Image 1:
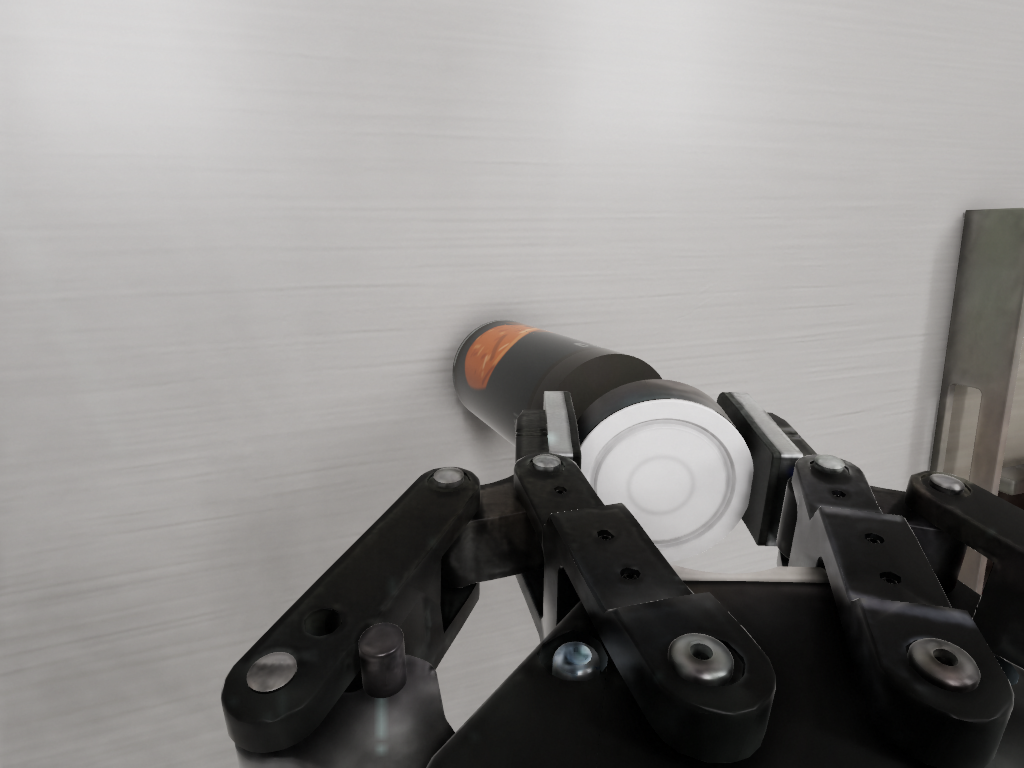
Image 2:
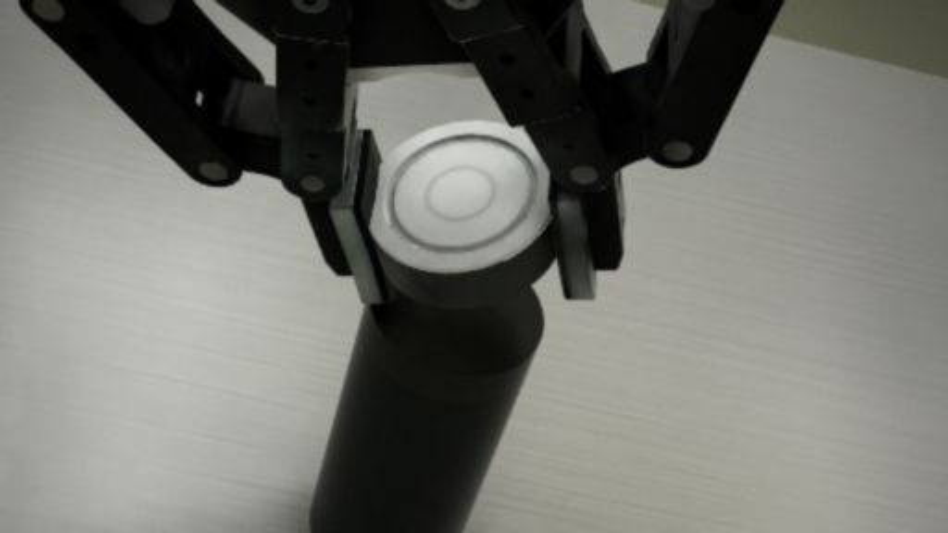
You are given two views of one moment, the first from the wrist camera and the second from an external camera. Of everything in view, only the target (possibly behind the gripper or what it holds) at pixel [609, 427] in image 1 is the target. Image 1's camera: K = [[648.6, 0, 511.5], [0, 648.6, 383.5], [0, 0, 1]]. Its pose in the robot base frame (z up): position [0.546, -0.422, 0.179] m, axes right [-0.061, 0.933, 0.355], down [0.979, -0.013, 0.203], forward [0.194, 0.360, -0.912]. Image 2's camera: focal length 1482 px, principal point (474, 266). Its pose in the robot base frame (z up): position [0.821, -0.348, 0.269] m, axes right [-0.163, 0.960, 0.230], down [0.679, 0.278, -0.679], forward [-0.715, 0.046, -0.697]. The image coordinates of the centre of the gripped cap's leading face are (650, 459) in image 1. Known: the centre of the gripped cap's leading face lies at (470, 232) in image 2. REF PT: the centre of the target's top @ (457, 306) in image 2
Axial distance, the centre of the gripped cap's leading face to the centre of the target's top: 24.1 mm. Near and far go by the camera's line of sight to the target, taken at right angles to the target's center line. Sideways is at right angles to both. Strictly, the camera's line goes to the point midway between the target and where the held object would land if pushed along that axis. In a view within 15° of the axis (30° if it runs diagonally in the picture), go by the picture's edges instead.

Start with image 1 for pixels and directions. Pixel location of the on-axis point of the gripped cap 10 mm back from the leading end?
(658, 479)
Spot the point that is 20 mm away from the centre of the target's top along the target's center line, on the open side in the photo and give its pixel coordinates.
(650, 448)
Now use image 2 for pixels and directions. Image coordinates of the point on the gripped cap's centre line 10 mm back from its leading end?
(462, 201)
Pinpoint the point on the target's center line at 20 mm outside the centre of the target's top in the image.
(478, 244)
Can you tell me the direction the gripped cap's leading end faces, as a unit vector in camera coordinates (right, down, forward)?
[0.16, 0.61, 0.77]
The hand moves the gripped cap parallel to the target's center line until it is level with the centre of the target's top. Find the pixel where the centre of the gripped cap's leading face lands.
(446, 307)
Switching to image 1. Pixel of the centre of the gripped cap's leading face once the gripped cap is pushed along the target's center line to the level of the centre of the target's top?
(601, 431)
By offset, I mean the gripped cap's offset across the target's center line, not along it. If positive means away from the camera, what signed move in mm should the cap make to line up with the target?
+1.6 mm
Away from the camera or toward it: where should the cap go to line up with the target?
Away from it
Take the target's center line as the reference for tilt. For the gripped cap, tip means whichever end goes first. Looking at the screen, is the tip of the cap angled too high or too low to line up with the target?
Too high
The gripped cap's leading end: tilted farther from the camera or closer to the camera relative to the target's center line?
farther
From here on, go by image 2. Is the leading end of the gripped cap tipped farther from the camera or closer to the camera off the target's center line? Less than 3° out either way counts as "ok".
farther
